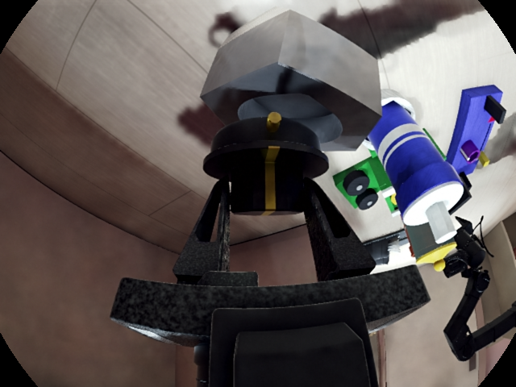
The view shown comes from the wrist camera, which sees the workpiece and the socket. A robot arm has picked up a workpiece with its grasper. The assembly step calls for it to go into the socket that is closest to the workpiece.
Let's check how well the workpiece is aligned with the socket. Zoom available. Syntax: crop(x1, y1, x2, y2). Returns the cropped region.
crop(190, 0, 490, 300)
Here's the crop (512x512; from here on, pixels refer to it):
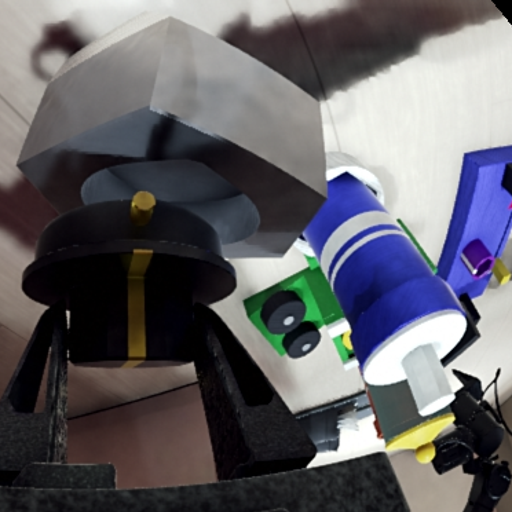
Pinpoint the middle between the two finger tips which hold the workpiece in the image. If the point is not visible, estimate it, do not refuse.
(129, 313)
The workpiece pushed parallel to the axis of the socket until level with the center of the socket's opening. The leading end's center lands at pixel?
(139, 191)
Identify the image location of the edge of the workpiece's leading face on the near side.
(129, 197)
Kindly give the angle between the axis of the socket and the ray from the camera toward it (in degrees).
65
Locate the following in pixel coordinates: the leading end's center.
(128, 243)
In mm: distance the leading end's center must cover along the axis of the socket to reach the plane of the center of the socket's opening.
23.1 mm
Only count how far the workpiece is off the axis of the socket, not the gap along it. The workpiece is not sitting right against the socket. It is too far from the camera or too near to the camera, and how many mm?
Too near to the camera, by 15.1 mm.
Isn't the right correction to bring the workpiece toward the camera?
No
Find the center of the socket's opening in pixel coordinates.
(169, 212)
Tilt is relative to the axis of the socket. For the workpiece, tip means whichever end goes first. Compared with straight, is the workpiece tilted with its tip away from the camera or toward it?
It's tilted with its tip away from the camera.
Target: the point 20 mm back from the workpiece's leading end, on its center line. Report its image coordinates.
(129, 293)
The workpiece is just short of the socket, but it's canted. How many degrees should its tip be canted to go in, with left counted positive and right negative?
-12°
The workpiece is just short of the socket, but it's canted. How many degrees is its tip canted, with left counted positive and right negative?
+12°
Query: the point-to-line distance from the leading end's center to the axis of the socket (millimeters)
20.6
